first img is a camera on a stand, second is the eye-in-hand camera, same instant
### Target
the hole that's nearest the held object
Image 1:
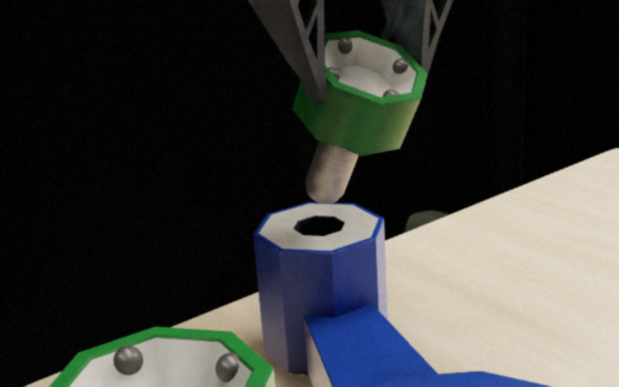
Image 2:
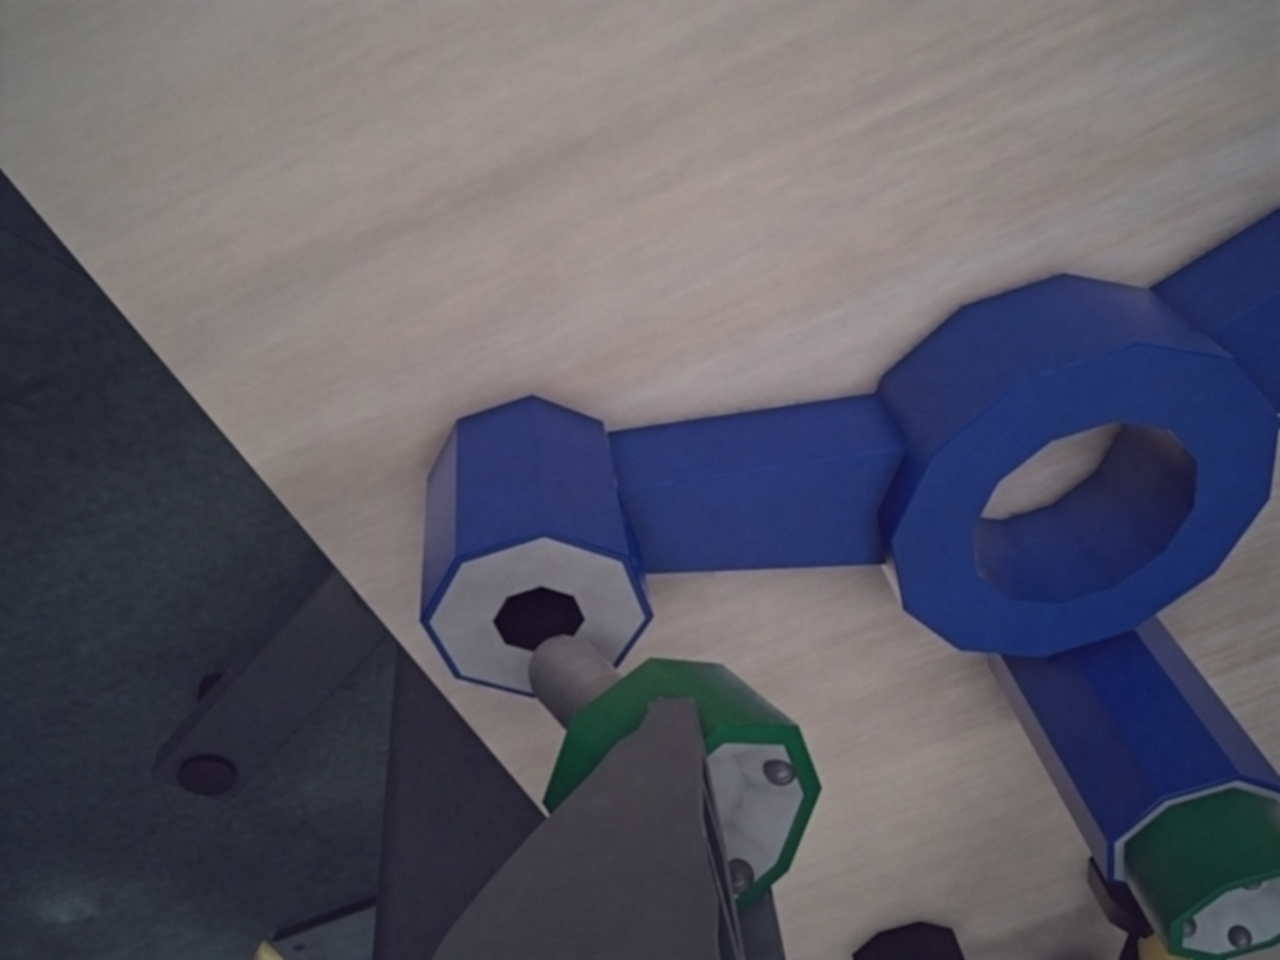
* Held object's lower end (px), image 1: (322, 193)
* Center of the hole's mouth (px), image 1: (319, 225)
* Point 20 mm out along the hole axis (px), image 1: (315, 161)
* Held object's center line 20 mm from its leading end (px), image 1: (341, 139)
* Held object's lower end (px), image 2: (555, 662)
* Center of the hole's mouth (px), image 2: (538, 620)
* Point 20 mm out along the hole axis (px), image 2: (546, 713)
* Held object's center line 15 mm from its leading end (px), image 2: (601, 710)
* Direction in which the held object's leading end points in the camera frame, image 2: [-0.52, -0.33, 0.79]
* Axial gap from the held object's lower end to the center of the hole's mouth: 1.08 cm
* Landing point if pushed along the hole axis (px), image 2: (550, 614)
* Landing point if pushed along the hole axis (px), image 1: (324, 227)
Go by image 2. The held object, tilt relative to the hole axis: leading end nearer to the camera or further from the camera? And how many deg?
Further, 13°
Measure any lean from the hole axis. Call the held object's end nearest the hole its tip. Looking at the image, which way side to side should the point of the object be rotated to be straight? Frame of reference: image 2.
Right
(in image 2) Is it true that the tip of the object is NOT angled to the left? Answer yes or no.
no
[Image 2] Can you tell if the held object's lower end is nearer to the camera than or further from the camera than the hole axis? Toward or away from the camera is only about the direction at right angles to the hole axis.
Nearer
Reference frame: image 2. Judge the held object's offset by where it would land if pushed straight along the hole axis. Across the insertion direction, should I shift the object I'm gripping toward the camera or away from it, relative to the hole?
I should shift it away from the camera.
